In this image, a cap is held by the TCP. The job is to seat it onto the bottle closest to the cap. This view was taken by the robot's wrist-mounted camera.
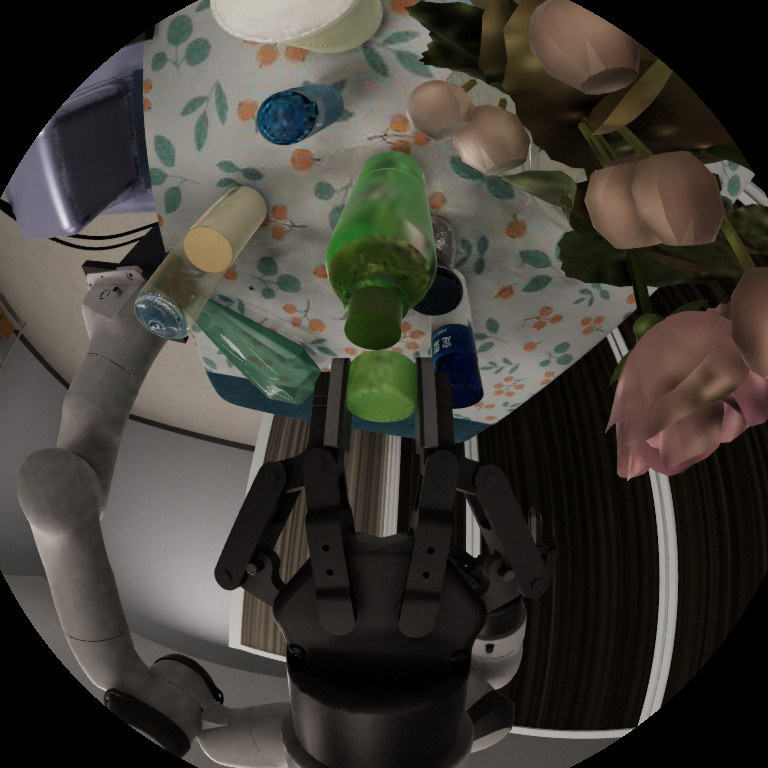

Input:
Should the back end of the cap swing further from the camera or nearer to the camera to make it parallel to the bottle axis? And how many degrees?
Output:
further, 1.3°
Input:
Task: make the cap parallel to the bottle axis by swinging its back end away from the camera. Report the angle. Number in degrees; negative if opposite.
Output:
1.3
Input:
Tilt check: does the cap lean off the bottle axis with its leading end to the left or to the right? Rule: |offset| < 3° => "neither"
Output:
neither
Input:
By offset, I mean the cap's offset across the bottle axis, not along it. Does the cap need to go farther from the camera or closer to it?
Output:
Closer to the camera, by 5 mm.
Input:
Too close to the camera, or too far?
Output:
Too far.
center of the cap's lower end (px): (383, 371)
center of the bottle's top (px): (372, 332)
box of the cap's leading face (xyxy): [349, 349, 417, 388]
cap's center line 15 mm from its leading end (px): (381, 401)
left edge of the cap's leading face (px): (349, 368)
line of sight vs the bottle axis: 49.1°
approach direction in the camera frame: [0.06, -0.85, 0.52]
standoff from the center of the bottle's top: 17 mm
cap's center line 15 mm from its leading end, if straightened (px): (381, 402)
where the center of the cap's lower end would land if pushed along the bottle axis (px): (385, 340)
